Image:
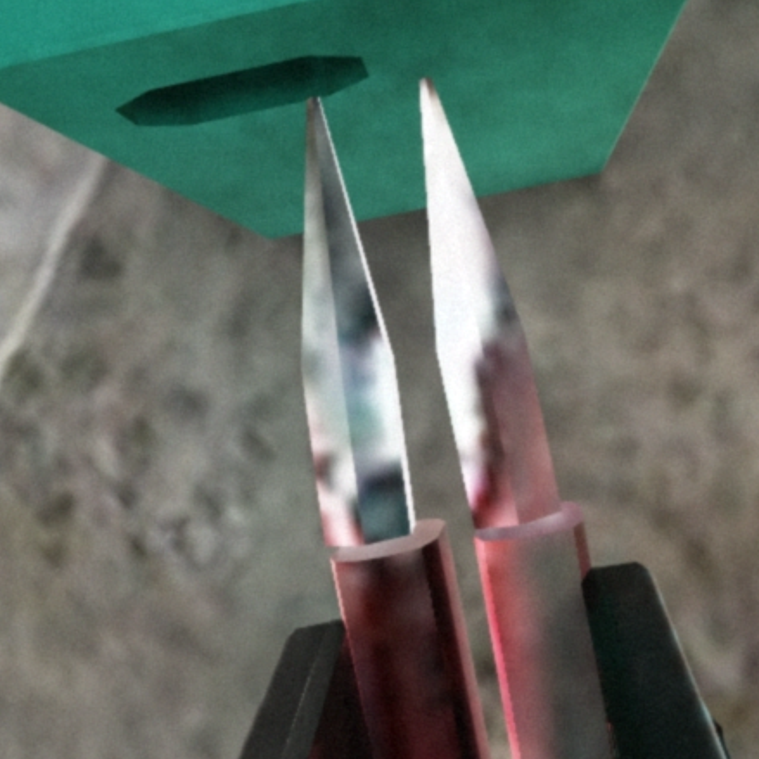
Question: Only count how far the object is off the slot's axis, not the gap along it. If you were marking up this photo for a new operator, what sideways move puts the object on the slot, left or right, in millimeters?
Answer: Left, 11.0 mm

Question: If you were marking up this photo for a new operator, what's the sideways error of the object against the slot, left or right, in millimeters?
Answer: Right, 11.0 mm

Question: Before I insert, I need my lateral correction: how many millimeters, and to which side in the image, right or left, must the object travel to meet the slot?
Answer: 11.0 mm, left

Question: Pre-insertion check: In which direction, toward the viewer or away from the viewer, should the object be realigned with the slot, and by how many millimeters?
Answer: Toward the viewer, 1.2 mm

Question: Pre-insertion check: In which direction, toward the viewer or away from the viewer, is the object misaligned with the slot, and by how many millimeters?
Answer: Away from the viewer, 1.2 mm
